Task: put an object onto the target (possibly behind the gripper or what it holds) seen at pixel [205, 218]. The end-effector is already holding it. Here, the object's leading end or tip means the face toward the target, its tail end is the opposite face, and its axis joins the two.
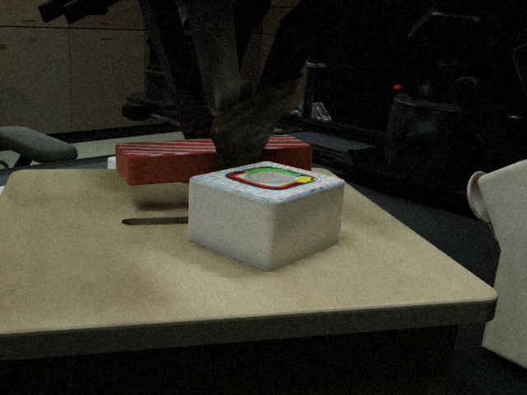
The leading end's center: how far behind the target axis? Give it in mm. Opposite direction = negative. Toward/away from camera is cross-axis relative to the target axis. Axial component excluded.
25.7
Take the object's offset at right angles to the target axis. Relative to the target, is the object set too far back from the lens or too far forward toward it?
Too far back from the lens, 25.7 mm.
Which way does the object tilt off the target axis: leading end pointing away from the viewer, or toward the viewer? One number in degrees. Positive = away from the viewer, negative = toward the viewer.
0
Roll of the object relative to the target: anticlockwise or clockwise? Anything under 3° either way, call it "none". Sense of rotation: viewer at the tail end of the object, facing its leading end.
anticlockwise
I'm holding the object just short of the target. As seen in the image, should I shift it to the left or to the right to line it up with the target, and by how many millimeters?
To the left, 3.0 mm
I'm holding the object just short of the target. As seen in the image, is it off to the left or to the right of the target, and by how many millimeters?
To the right, 3.0 mm
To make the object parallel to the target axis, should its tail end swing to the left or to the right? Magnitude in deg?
1° right
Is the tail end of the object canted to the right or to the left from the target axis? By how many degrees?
1° left
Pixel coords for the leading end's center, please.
(215,171)
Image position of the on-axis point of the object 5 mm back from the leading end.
(215,159)
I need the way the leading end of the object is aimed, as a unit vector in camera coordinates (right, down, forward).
[-0.03, 0.96, 0.29]
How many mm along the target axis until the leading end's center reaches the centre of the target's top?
11.3 mm
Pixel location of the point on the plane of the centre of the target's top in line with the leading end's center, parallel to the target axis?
(214,198)
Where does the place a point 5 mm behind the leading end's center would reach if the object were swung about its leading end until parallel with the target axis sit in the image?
(216,159)
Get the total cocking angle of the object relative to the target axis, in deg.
1
